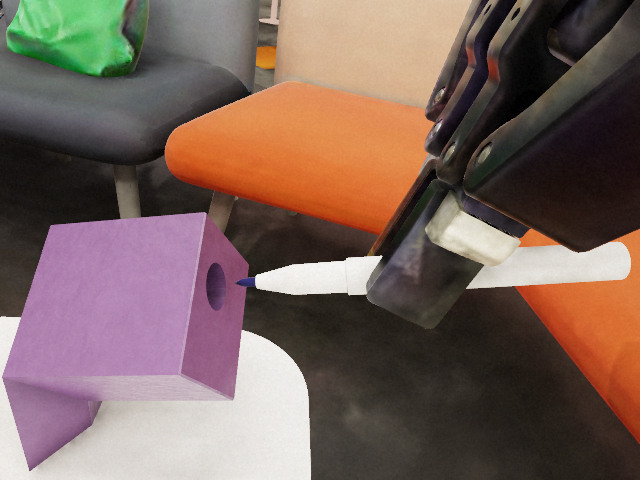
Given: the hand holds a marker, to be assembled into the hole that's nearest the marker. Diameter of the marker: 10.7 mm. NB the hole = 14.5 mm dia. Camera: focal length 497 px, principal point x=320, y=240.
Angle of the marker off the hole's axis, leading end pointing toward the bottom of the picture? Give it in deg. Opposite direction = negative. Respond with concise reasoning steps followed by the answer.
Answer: Leading end at x=233, y=283
50 mm back along its center line: x=404, y=273
If it were straight, that would be at x=405, y=274
The difference has a component of 1.4 px toward the top of the picture
At about 3.59 px/mm, that's 1.4 / 3.59 = 0.4 mm
Its rear end leans asin(0.4 / 50) = 0° that way
Answer: 0
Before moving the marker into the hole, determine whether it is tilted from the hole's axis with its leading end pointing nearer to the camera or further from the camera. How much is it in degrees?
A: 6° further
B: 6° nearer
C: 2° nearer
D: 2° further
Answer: B
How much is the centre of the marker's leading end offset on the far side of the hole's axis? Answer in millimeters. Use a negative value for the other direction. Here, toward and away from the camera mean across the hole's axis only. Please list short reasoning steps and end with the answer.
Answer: Leading end at x=233, y=283, hole at x=216, y=286
Gap along the axis ≈ 6.6 mm
Pushed straight in, it lands at x=212, y=284
Its miss has a component of 3.8 px nearer to the camera
Scale that way ≈ 1.39 px/mm
Offset = 3.8 / 1.39 = 2.7 mm
Answer: -2.7
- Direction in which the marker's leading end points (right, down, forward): [-0.99, 0.07, 0.10]
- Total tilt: 6°
